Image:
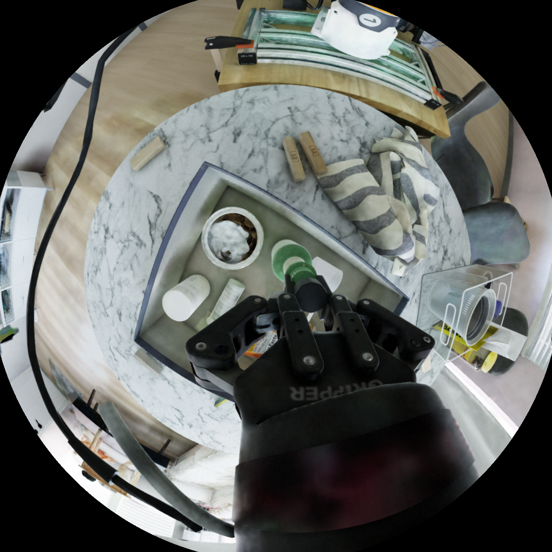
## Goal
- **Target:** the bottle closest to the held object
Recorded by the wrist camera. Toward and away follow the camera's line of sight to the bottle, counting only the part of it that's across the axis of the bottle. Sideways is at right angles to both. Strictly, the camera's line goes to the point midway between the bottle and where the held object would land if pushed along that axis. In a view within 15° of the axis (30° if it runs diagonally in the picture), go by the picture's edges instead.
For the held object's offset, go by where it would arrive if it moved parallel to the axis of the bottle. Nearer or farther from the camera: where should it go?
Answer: nearer
